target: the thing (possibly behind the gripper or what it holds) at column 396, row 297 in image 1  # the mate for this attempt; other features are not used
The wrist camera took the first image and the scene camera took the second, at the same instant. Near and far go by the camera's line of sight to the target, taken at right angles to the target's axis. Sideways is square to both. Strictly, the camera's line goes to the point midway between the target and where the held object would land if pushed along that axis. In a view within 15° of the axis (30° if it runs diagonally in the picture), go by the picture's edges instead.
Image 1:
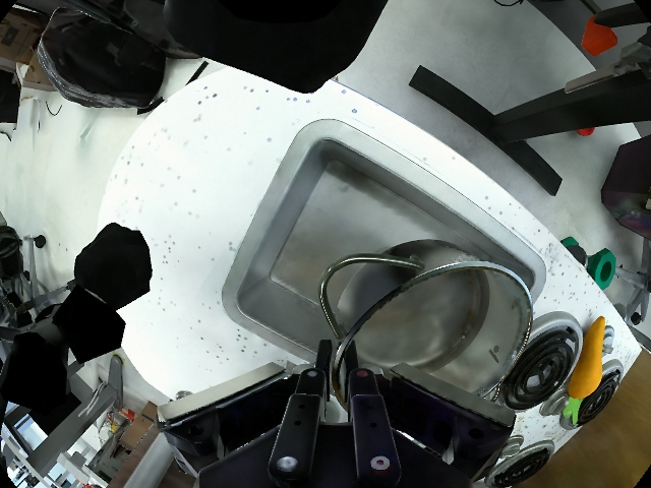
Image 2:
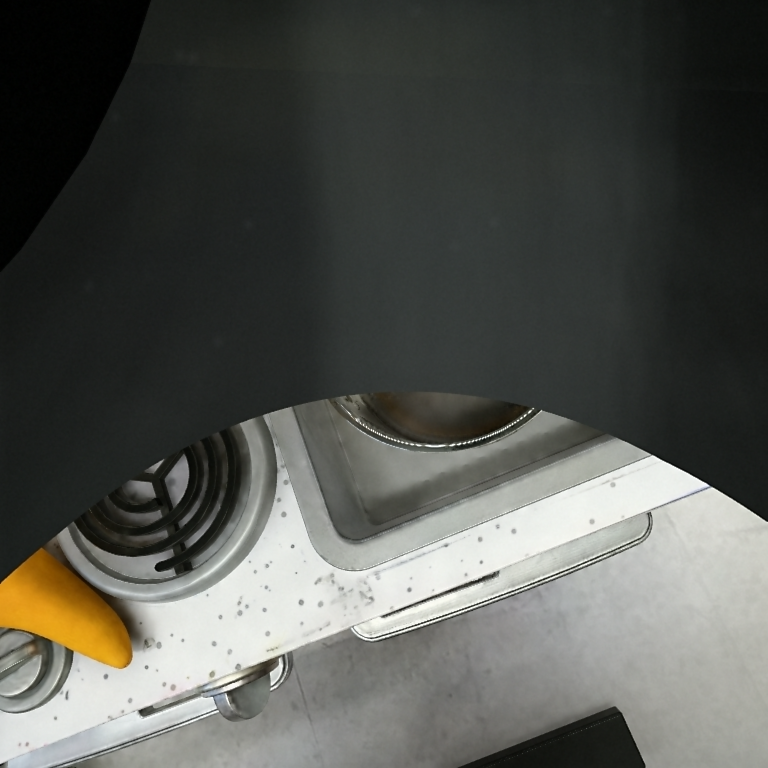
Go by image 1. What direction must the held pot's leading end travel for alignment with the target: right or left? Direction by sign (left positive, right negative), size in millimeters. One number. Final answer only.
7.6

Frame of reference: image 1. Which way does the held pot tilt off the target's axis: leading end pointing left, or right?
left

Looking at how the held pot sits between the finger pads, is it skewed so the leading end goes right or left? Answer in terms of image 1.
left

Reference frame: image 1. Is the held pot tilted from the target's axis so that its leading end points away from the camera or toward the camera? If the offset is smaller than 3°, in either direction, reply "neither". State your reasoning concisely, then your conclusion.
Leading end at [412, 310]
50 mm back along its center line: [437, 353]
If it were straight, that would be at [429, 348]
The difference has a component of 9.2 px away from the camera
At about 1.24 px/mm, that's 9.2 / 1.24 = 7.4 mm
Its back end leans asin(7.4 / 50) = 9° that way, so its leading end points toward the camera
So: toward

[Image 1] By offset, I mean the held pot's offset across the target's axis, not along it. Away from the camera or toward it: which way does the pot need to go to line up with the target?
toward

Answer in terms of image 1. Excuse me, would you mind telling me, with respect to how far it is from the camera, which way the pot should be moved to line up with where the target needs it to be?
Nearer the camera
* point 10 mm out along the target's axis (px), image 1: [398, 303]
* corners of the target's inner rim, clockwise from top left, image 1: [318, 131], [539, 277], [439, 404], [231, 307]
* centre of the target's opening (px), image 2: [473, 345]
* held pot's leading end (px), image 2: [456, 347]
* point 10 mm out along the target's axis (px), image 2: [473, 340]
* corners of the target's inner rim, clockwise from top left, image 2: [255, 303], [589, 166], [725, 394], [340, 549]
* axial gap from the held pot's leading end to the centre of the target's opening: 13.7 mm
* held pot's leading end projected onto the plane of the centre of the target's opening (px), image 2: [455, 355]
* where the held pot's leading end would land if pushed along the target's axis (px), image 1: [409, 302]

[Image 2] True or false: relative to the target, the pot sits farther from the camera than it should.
False

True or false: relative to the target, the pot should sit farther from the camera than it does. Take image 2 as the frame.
True
